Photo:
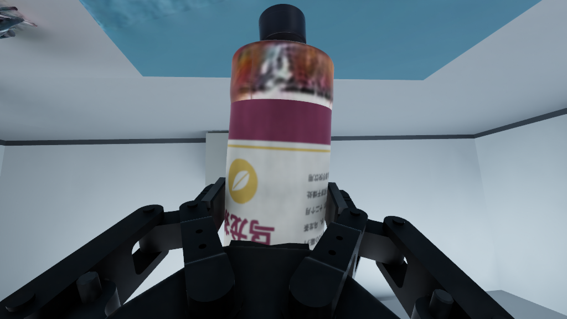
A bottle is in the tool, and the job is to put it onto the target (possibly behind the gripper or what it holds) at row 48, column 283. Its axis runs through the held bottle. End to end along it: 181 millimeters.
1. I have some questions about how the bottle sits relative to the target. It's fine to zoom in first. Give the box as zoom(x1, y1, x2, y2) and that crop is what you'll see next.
zoom(180, 0, 410, 230)
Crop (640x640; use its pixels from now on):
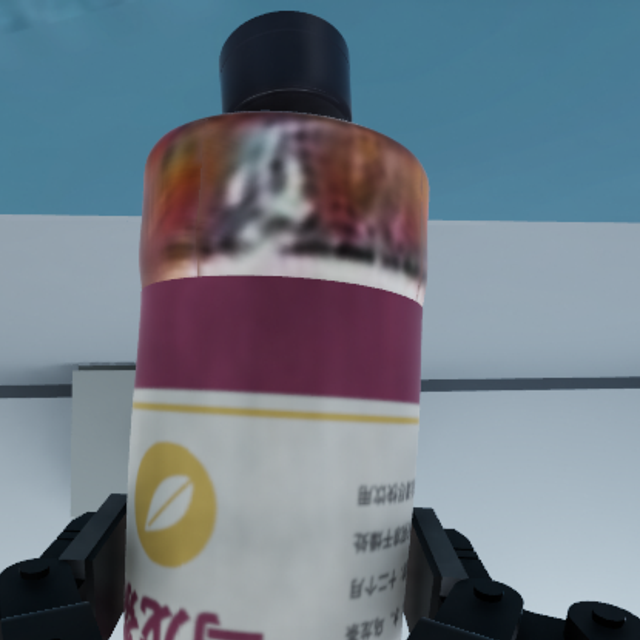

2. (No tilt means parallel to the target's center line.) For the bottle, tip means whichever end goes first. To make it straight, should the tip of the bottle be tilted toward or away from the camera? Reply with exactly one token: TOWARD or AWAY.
AWAY

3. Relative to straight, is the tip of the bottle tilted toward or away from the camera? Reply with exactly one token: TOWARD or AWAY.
TOWARD

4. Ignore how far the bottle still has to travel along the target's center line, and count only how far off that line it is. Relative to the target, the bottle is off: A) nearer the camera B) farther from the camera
A

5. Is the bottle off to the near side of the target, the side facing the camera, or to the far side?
near

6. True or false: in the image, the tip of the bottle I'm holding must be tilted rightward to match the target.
False

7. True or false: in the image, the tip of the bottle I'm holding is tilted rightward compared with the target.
True

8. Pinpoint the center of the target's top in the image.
(287, 135)

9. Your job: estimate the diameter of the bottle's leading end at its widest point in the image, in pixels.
263

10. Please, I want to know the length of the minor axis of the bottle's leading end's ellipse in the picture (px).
105

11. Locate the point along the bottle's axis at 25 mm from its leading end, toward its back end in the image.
(281, 279)

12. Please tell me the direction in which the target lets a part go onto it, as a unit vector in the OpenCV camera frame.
[-0.04, -0.99, 0.16]

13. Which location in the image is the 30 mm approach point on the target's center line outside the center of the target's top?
(293, 255)

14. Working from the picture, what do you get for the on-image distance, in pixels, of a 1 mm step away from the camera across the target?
2.8

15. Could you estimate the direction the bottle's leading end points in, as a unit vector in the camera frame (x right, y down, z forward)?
[0.06, -1.00, -0.06]

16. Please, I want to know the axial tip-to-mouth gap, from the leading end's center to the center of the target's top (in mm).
10

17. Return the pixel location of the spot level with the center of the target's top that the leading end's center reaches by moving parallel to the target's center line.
(285, 126)

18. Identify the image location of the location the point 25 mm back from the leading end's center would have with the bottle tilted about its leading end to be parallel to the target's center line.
(292, 271)

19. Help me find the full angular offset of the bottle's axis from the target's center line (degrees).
13
